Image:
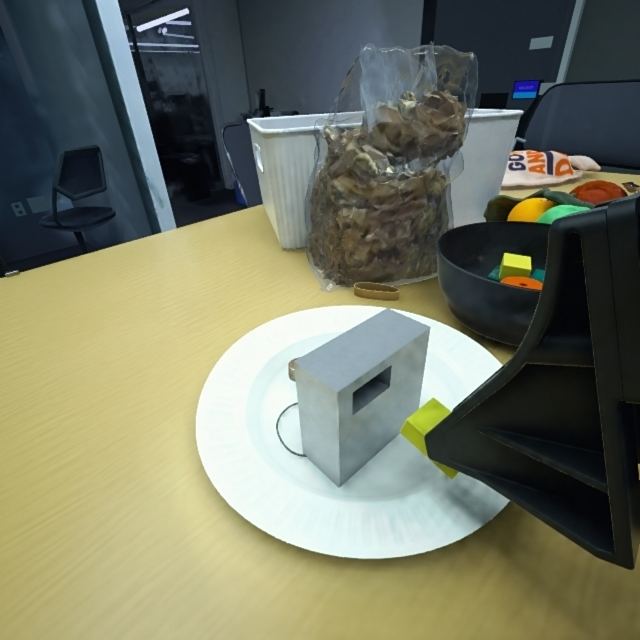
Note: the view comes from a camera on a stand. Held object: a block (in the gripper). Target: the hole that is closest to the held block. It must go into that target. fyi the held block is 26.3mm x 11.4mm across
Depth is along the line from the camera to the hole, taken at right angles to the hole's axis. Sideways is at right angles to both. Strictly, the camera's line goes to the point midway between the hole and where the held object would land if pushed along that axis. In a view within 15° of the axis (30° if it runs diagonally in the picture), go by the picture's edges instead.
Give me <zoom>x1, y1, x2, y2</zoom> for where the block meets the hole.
<zoom>330, 360, 450, 480</zoom>
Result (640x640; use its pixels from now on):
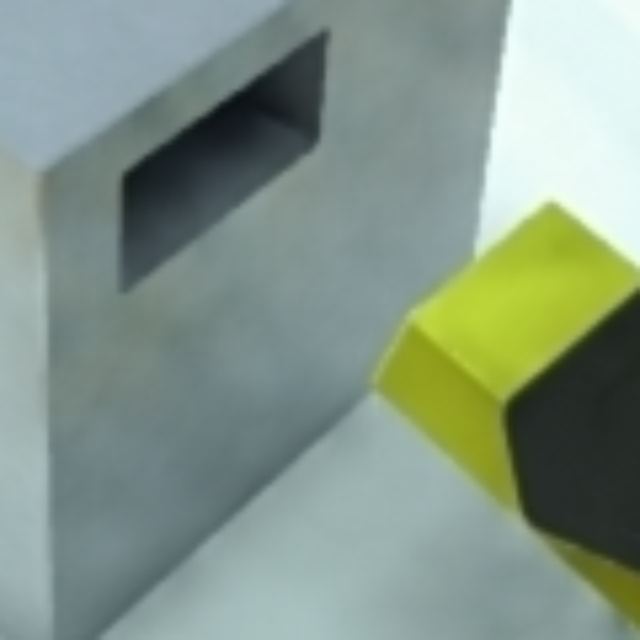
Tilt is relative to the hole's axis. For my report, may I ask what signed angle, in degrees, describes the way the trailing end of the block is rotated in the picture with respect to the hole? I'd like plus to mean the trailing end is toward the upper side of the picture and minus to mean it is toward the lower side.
-9°
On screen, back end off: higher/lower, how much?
Lower, 9°
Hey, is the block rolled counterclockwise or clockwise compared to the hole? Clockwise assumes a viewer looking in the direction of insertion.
Clockwise
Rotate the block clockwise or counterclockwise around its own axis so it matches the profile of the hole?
Counterclockwise
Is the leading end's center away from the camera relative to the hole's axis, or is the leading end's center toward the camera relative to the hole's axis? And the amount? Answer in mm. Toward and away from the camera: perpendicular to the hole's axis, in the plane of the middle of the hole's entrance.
Away, 10.3 mm
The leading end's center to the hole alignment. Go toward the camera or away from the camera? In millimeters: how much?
Toward, 10.3 mm
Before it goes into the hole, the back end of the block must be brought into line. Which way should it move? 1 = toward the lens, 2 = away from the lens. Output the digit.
1
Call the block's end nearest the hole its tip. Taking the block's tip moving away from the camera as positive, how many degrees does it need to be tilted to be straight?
11°
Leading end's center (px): (461, 286)
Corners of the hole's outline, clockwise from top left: (120, 173), (329, 24), (319, 144), (119, 298)
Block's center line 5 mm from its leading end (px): (502, 322)
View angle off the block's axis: 81°
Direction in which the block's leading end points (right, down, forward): [-0.67, -0.56, 0.49]
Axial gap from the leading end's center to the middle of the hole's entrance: 23.6 mm
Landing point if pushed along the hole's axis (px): (274, 168)
